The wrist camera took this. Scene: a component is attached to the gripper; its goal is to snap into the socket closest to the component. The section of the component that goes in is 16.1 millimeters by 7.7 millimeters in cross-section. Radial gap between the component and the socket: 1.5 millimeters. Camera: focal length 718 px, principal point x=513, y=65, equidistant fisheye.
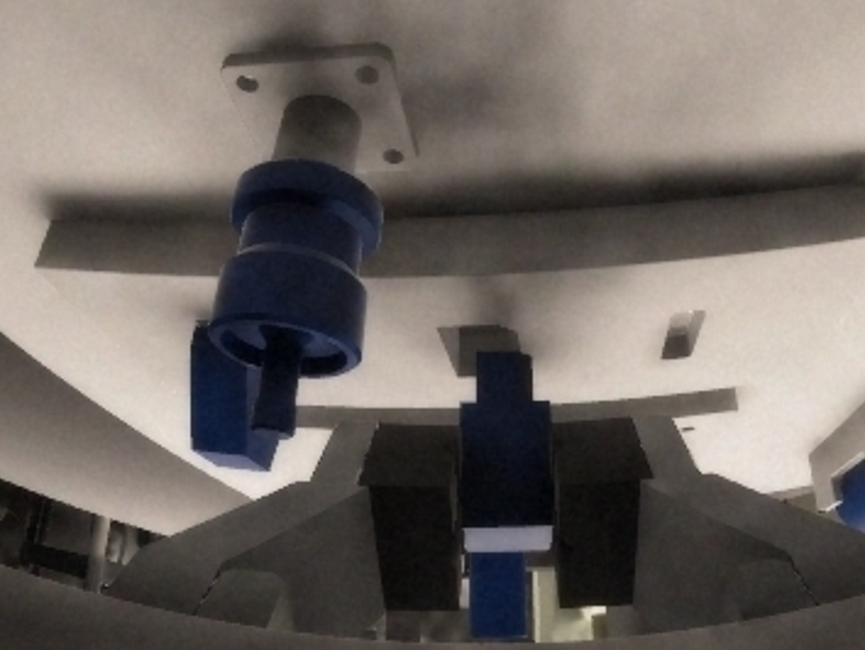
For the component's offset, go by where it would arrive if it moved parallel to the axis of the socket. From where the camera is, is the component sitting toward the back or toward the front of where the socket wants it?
back
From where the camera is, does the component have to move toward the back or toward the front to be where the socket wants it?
front
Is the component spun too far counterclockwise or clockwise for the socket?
Clockwise
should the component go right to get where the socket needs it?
no
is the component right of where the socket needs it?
yes
